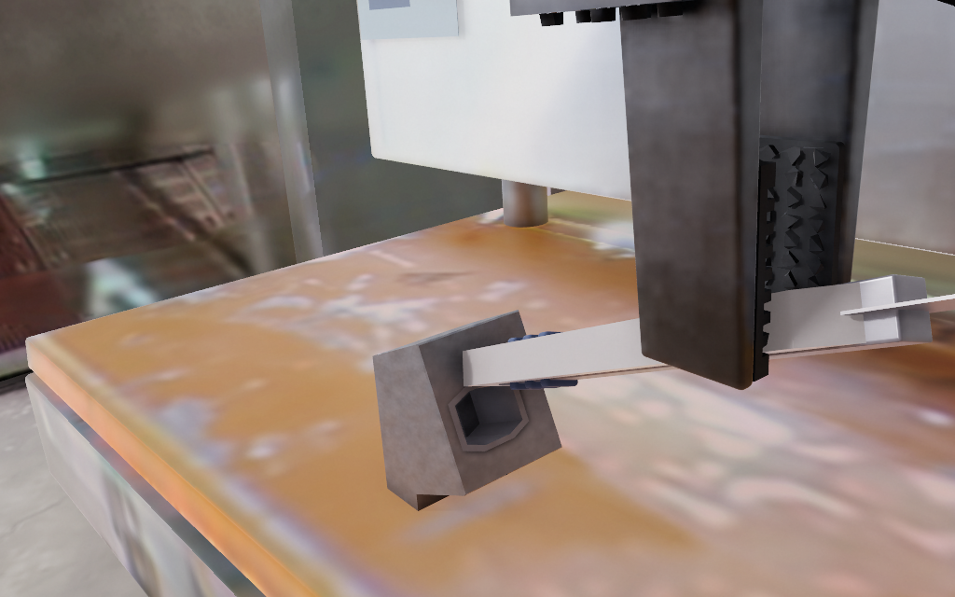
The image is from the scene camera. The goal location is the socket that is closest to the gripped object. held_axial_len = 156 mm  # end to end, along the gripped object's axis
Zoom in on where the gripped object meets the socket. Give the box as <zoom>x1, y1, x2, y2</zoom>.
<zoom>370, 240, 610, 480</zoom>
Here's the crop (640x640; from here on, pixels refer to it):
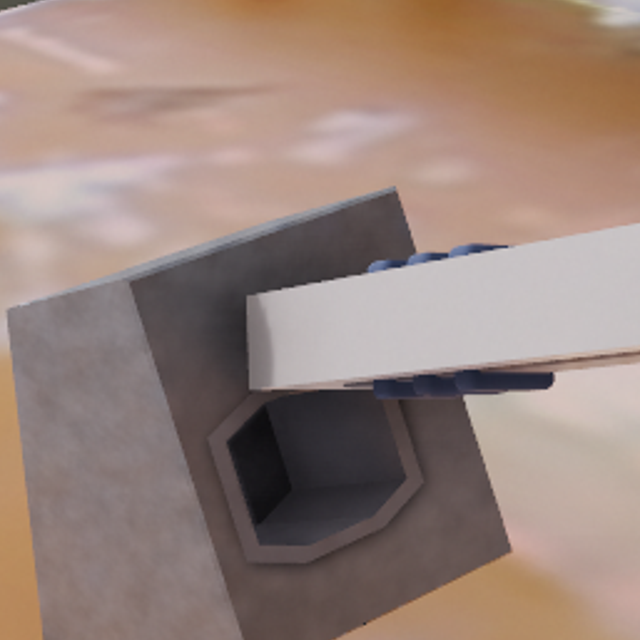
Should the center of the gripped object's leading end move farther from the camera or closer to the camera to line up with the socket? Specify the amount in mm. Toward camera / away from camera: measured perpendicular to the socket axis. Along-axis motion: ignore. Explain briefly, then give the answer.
Leading end at [323, 343], socket at [319, 460]
Gap along the axis ≈ 1.1 mm
Pushed straight in, it lands at [317, 344]
Its miss has a component of 15.5 px farther from the camera
Scale that way ≈ 7.55 px/mm
Offset = 15.5 / 7.55 = 2.1 mm
Answer: closer, 2.1 mm
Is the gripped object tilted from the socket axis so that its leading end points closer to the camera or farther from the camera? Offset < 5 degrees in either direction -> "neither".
neither
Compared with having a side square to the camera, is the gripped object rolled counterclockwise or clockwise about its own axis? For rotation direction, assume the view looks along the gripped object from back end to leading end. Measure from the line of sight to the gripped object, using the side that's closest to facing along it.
clockwise
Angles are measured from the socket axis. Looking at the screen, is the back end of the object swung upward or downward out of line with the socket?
downward
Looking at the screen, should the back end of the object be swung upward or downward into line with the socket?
upward
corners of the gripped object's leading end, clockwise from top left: [246, 296], [393, 298], [397, 388], [249, 389]
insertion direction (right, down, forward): [-0.56, 0.18, 0.81]
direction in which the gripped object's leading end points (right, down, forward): [-0.52, 0.15, 0.84]
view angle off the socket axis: 35 degrees
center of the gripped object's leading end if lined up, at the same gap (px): [324, 460]
